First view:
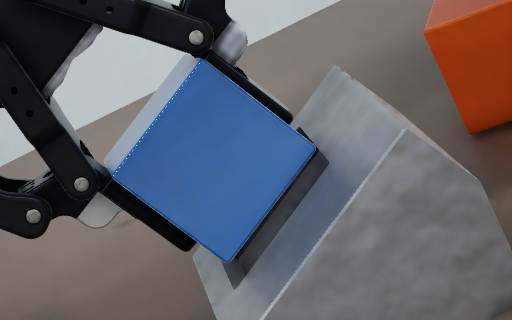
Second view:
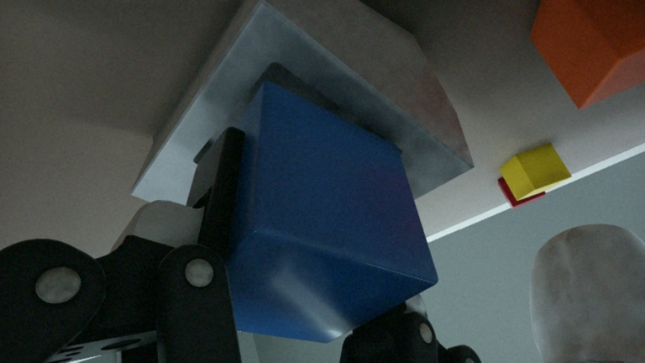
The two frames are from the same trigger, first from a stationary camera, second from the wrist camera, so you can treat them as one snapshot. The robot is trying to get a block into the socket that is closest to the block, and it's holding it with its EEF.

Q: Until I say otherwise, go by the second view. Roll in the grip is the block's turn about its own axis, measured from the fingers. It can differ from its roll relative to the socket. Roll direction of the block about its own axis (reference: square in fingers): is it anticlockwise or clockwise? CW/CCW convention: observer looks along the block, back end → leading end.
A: anticlockwise

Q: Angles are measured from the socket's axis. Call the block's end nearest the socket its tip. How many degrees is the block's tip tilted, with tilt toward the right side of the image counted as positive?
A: -5°

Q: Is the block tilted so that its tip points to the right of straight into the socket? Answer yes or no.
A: no

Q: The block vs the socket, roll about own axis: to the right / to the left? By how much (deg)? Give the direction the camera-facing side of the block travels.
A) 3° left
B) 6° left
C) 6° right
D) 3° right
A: B

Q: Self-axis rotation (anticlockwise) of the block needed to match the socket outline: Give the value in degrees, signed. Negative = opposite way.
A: -6

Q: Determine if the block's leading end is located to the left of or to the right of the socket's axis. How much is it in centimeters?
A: right, 0.11 cm

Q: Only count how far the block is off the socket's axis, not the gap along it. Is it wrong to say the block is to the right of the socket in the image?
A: No

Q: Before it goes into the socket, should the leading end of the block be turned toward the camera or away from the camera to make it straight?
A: toward

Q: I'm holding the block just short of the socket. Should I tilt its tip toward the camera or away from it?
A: Toward the camera.
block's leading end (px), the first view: x=261, y=197
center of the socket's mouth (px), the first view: x=268, y=205
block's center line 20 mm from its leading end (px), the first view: x=216, y=162
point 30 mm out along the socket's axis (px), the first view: x=199, y=157
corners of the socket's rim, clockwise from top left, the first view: x=299, y=125, x=330, y=163, x=234, y=291, x=212, y=242
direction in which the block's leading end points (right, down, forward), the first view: [0.78, 0.60, 0.19]
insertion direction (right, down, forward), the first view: [0.79, 0.55, 0.28]
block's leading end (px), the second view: x=297, y=164
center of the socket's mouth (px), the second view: x=295, y=156
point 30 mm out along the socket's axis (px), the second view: x=287, y=231
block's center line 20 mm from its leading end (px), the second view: x=298, y=210
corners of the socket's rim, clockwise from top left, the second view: x=273, y=59, x=404, y=152, x=308, y=216, x=191, y=161
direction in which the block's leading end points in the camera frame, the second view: [-0.07, -0.74, 0.66]
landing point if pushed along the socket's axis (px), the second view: x=298, y=157
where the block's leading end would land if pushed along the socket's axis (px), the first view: x=269, y=202
